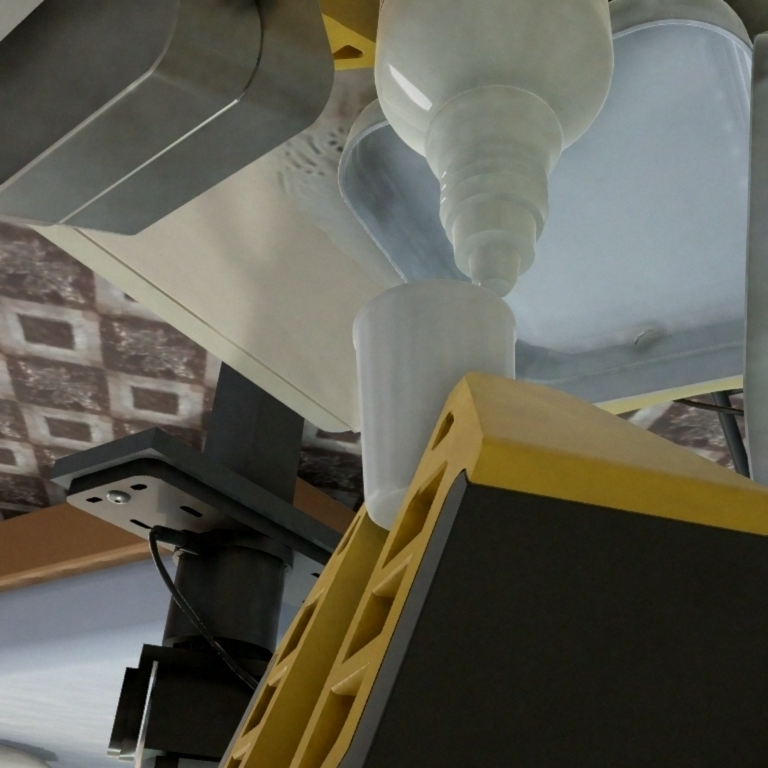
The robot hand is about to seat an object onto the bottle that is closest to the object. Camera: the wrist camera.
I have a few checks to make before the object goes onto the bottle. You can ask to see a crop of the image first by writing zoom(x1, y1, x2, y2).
zoom(310, 160, 590, 440)
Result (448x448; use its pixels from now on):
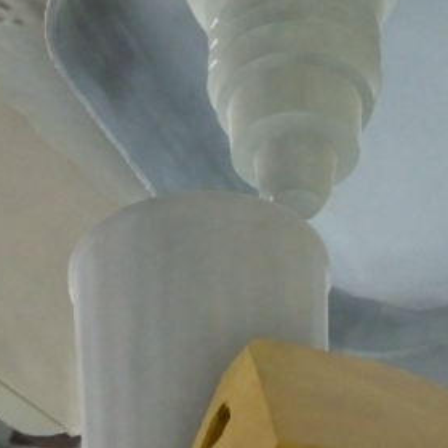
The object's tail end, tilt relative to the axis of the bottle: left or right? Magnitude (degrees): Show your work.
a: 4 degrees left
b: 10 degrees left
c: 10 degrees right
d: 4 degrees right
Leading end at (199, 270)
10 mm back along its center line: (202, 359)
If it were straight, that would be at (194, 359)
The difference has a component of 7.6 px right
At about 11.01 px/mm, that's 7.6 / 11.01 = 0.7 mm
Its tail end leans asin(0.7 / 10) = 4° that way, so its leading end points left
Answer: d
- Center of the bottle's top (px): (295, 206)
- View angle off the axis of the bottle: 52 degrees
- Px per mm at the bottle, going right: 10.3
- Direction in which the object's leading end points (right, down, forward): [0.00, -0.85, 0.53]
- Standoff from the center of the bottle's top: 8.1 mm
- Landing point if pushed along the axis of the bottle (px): (202, 202)
